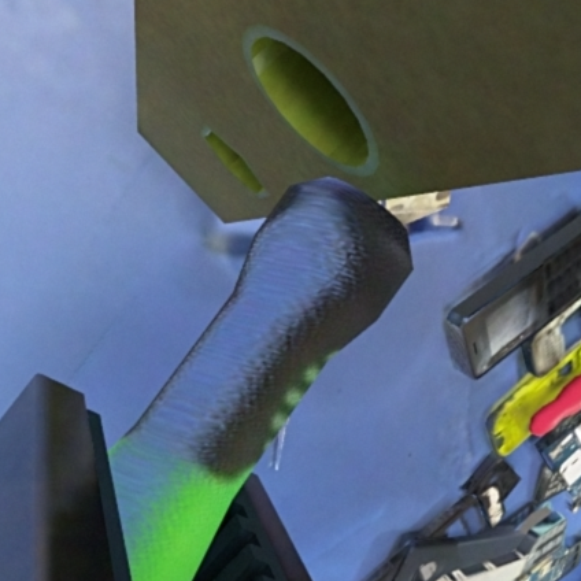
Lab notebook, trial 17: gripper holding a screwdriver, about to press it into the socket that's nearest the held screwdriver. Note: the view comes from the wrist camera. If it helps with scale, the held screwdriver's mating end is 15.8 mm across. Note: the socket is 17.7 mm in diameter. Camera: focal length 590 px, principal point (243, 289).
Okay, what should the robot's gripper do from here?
Swing the screwdriver's back end 10° toward the top of the picture and 4° toward the viewer, pivoting on its leading end. Move the screwdriver 12.2 mm toward the top of the picture and 1.6 mm away from the viewer. Then push it straight in.
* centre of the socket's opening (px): (308, 105)
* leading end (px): (364, 207)
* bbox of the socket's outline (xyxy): [251, 36, 368, 167]
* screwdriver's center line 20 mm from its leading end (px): (257, 358)
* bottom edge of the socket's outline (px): (364, 165)
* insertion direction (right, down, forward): [0.71, -0.70, 0.06]
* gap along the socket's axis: 3.8 mm
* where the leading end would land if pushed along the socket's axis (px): (389, 183)
